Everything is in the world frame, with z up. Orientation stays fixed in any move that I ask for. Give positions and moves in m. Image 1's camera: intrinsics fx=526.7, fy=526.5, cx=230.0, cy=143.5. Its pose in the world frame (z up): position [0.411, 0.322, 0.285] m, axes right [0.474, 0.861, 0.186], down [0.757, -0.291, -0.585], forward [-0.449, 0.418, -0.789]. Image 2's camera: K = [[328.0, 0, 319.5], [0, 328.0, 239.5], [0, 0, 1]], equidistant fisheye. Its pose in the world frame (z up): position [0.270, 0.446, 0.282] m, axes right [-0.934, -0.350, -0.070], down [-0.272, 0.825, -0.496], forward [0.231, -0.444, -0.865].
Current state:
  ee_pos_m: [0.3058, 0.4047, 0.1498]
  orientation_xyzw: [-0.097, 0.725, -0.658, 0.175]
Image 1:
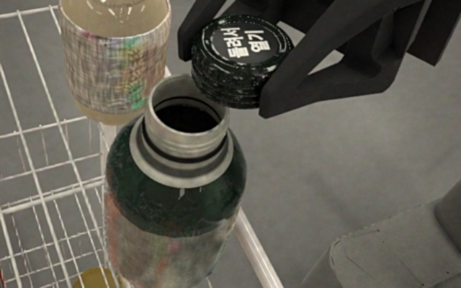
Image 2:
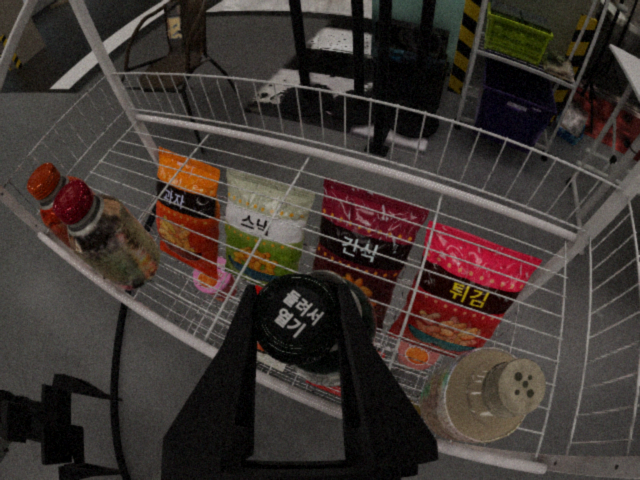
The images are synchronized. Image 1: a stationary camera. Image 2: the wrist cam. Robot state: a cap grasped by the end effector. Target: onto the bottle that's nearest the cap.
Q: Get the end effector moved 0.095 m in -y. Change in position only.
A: [0.0000, -0.0950, 0.0000]
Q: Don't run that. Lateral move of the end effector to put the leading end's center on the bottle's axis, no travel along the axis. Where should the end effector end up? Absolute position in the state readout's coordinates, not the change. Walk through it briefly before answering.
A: Now at [0.3058, 0.4047, 0.1498]
Move by [-0.0029, -0.0186, 0.0000]
x: 0.3058 - 0.0029 = 0.3029
y: 0.4047 - 0.0186 = 0.3861
z: 0.1498 + 0.0000 = 0.1498
Answer: [0.3029, 0.3861, 0.1498]
